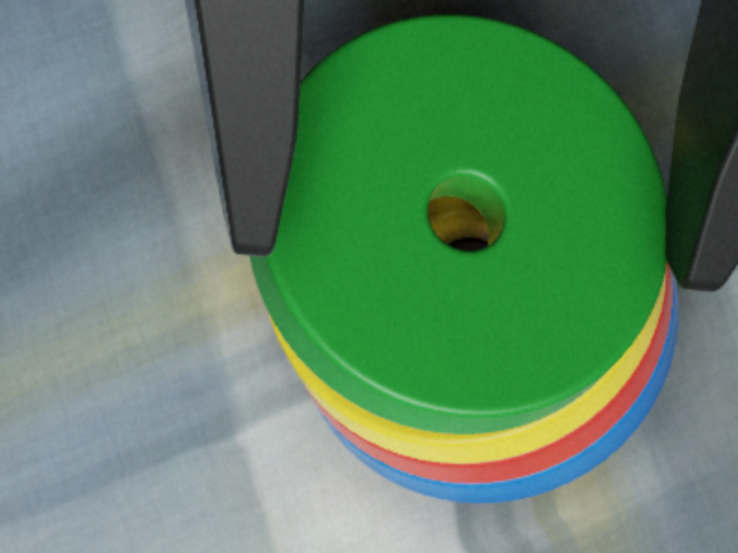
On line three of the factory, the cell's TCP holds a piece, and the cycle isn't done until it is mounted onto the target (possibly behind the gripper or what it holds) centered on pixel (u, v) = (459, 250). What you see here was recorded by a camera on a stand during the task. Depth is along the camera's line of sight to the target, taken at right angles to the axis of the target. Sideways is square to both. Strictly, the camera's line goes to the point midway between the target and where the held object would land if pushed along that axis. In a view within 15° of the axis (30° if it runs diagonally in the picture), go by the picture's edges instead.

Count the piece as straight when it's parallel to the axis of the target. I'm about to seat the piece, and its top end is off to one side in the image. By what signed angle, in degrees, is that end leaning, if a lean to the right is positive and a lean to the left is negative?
19°

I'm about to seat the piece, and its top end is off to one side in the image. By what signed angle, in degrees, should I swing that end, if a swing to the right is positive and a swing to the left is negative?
-19°

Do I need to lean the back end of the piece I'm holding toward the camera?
No.

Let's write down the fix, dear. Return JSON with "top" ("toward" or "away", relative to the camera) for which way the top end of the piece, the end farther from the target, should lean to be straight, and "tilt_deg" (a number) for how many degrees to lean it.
{"top": "away", "tilt_deg": 9}

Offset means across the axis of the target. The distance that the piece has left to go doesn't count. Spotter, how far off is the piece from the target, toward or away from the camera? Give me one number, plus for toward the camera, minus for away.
+2.6 mm
